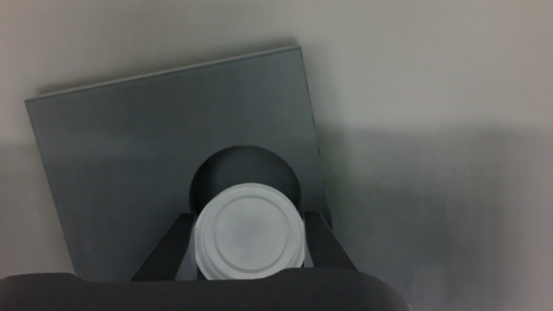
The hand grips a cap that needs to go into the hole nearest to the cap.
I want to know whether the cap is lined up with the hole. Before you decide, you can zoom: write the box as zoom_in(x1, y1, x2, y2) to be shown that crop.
zoom_in(140, 61, 390, 311)
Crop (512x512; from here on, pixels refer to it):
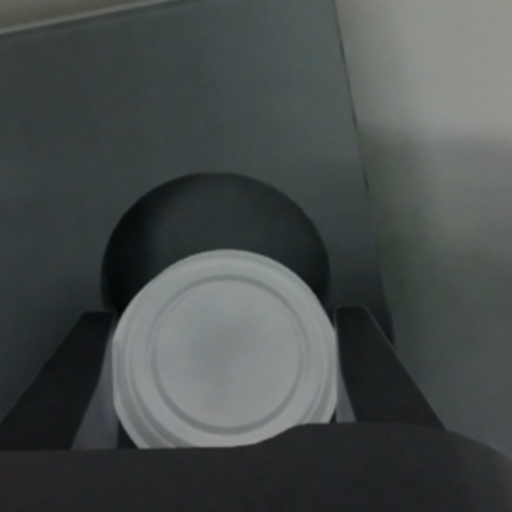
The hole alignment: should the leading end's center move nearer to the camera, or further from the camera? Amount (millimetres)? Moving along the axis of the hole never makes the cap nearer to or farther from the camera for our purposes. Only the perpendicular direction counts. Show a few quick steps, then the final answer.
Leading end at (228, 354), hole at (215, 284)
Gap along the axis ≈ 3.7 mm
Pushed straight in, it lands at (228, 344)
Its miss has a component of 59.1 px further from the camera
Scale that way ≈ 6.72 px/mm
Offset = 59.1 / 6.72 = 8.8 mm
Answer: nearer, 8.8 mm
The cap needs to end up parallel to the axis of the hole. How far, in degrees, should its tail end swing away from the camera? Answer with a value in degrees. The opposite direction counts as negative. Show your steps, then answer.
If it were straight, the cap would be seen about 21° from end-on
It's seen about 11° from end-on
Its tail end leans 21 - 11 = 10° nearer to the camera, so its leading end points further from the camera
Answer: 10
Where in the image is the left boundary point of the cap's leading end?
(122, 345)
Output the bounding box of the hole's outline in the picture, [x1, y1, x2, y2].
[100, 171, 330, 392]
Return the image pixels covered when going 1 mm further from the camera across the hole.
6.8
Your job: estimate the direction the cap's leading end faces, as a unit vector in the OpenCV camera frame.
[0.00, -0.07, 1.00]
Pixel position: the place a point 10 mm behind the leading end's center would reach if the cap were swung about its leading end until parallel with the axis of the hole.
(226, 382)
